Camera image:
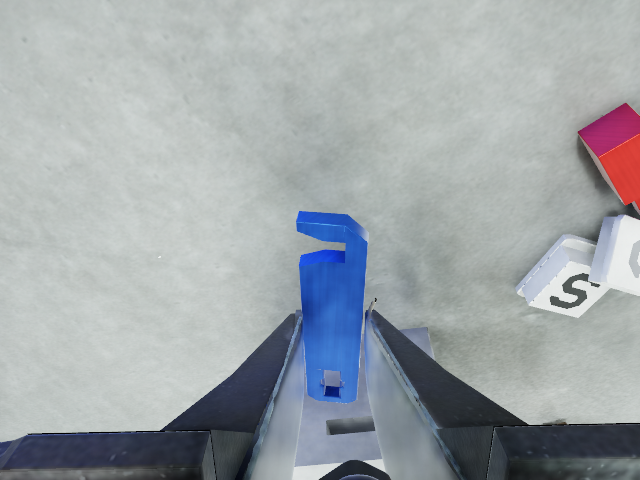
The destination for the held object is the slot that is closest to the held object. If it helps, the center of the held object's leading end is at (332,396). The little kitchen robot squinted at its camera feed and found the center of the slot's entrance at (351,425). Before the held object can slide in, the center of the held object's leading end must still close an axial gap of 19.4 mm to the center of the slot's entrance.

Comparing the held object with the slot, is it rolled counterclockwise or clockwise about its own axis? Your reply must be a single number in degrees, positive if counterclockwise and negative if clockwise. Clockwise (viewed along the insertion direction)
-9

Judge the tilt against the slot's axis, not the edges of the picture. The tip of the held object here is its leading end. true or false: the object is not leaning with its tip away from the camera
false

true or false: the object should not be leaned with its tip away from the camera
true

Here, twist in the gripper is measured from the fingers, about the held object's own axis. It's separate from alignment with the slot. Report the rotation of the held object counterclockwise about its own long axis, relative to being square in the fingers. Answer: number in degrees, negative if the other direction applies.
-8

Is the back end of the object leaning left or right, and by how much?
Right, 7°

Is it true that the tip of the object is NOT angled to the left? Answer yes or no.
no

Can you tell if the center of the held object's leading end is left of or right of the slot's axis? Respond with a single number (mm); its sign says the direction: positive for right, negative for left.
-4.3

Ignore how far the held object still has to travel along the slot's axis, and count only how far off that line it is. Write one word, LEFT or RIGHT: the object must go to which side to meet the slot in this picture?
RIGHT

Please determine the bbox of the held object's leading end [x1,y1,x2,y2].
[311, 389, 352, 404]

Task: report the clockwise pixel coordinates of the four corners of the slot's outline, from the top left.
(325,420), (375,415), (377,430), (326,435)

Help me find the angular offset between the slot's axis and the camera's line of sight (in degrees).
28 deg

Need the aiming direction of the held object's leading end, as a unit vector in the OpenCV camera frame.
[0.02, 0.72, 0.69]

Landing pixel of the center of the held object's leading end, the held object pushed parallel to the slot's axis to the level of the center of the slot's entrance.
(339,426)

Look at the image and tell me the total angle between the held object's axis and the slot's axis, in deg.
7 deg
